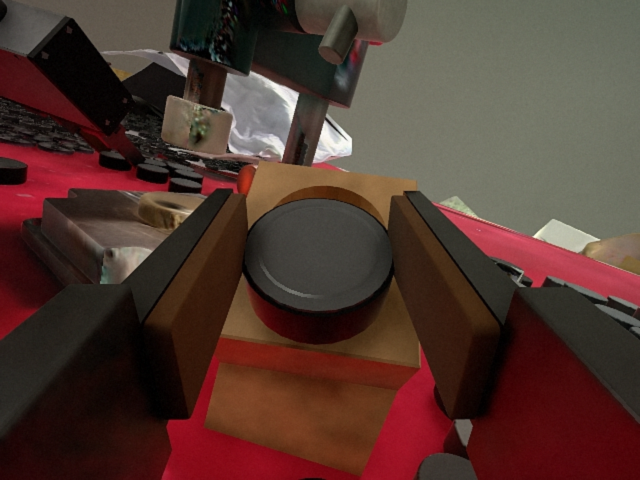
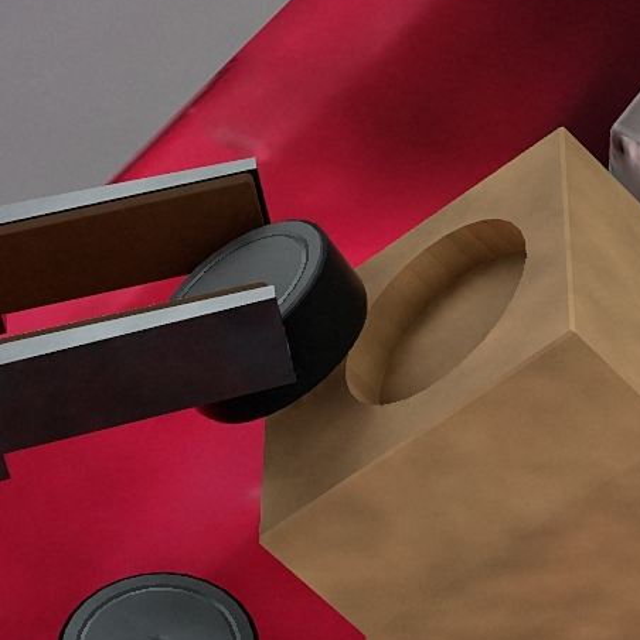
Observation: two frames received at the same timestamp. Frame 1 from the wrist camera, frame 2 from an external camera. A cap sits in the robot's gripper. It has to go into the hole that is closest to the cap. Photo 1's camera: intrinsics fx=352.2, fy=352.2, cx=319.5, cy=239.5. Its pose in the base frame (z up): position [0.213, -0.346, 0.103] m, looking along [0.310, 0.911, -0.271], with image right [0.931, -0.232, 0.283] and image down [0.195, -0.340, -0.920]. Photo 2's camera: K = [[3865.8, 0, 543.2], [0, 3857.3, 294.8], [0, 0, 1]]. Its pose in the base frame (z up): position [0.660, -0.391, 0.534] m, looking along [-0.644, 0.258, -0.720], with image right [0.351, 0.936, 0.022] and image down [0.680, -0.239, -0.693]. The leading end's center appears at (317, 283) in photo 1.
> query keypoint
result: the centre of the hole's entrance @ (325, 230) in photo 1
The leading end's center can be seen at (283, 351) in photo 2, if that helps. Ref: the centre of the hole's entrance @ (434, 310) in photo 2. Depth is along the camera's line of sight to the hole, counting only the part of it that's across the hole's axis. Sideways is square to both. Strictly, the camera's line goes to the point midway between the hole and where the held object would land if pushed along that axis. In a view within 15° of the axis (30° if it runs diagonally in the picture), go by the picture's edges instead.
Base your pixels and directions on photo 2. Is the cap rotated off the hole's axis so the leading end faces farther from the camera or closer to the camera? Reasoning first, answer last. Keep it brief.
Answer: Leading end at (283, 351)
10 mm back along its center line: (250, 308)
If it were straight, that would be at (243, 314)
The difference has a component of 0.9 px closer to the camera
At about 2.62 px/mm, that's 0.9 / 2.62 = 0.3 mm
Its back end leans asin(0.3 / 10) = 2° that way, so its leading end points farther from the camera
Answer: Farther

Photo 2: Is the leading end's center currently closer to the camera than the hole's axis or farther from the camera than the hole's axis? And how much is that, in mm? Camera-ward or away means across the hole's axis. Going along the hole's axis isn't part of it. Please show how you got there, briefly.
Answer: Photo 2: leading end at (283, 351), hole at (434, 310)
Photo 1: leading end at (317, 283), hole at (325, 230)
Let g be the gap along the axis, d the offset away from photo 2's camera, and s the offset downward in photo 2
s ≈ 21.7 mm
In photo 2 it looks 13.5 mm out along the axis: 0.89 g + 0.46 d - 0.01 s = 13.5
In photo 1 it looks -0.9 mm across the axis (right is positive): -0.92 d + 0.39 s = -0.9
Solving: g = 10.2 mm, d = 10.2 mm
Answer: Farther, 10.2 mm

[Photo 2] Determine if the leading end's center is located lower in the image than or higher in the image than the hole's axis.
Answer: Lower

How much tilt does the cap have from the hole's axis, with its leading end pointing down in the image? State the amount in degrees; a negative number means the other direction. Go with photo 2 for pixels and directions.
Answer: 8

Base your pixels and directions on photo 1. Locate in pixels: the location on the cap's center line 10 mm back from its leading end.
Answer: (318, 258)

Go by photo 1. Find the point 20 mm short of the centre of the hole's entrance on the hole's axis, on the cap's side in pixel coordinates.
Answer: (329, 187)

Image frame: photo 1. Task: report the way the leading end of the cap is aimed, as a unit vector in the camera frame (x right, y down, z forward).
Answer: [-0.02, 0.68, 0.74]

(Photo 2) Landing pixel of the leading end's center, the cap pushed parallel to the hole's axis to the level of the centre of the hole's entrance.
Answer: (324, 388)

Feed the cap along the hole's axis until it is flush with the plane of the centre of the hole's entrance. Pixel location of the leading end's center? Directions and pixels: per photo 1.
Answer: (316, 300)
